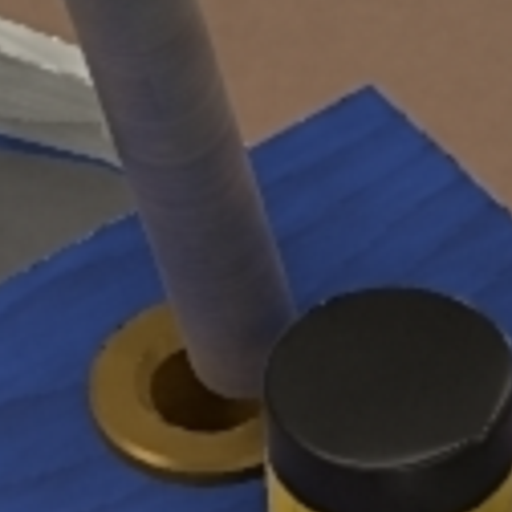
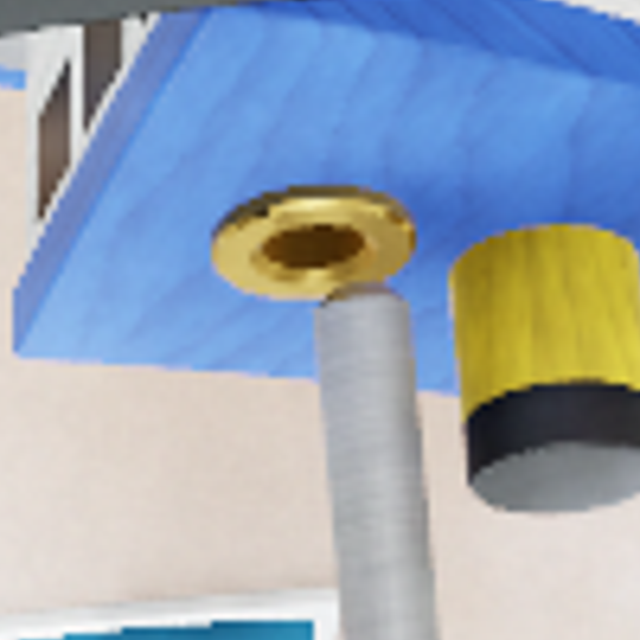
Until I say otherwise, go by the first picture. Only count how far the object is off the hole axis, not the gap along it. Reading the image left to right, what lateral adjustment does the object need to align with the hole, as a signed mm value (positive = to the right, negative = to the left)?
-3.0 mm

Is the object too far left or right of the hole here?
right

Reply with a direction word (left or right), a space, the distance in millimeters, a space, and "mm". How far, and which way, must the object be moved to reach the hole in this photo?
left 3.0 mm

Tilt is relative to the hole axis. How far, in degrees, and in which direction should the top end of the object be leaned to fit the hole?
8° to the right

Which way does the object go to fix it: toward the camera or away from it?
Away from the camera, 1.9 mm.

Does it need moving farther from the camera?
Yes.

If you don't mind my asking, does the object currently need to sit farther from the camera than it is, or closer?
farther

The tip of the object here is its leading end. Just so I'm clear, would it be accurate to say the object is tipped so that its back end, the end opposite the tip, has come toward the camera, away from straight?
Yes

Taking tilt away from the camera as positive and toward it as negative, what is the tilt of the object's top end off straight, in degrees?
-14°

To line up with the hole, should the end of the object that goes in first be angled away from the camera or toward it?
toward
